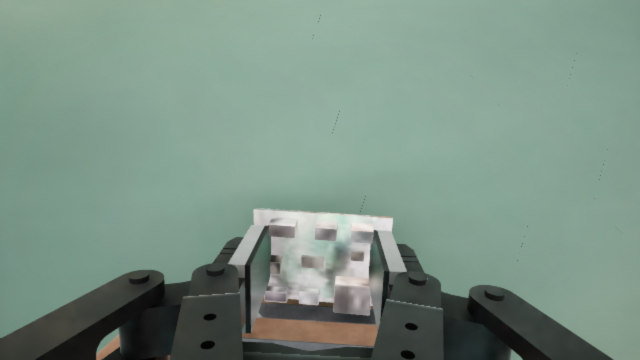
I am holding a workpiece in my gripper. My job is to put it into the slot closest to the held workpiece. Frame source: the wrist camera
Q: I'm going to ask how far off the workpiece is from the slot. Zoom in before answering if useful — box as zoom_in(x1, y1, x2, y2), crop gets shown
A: zoom_in(180, 50, 490, 360)
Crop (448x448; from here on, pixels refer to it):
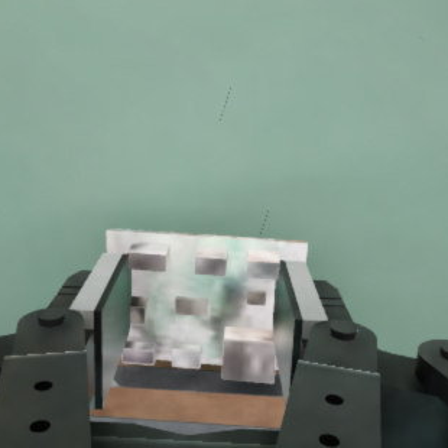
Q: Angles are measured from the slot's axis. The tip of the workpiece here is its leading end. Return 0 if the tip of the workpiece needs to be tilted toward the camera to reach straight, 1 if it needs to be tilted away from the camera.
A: 0
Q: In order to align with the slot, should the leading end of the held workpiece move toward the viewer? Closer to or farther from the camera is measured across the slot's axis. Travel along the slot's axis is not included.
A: yes
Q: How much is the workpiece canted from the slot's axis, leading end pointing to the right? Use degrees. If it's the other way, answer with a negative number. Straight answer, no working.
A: -0.8
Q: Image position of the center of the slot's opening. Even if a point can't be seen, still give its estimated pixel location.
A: [200, 380]
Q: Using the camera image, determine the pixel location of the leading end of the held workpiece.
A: [200, 370]
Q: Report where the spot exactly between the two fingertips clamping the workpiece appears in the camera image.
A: [201, 301]
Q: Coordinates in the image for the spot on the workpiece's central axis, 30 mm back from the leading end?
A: [203, 270]
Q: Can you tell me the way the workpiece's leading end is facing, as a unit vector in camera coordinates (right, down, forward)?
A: [-0.03, 0.95, 0.32]
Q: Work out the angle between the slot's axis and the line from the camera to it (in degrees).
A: 63.8°
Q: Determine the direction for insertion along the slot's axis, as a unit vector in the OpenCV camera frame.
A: [-0.02, 0.99, 0.15]
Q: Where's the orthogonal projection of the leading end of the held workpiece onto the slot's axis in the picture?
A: [200, 374]
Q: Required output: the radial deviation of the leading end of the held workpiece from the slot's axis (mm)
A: 2.4 mm
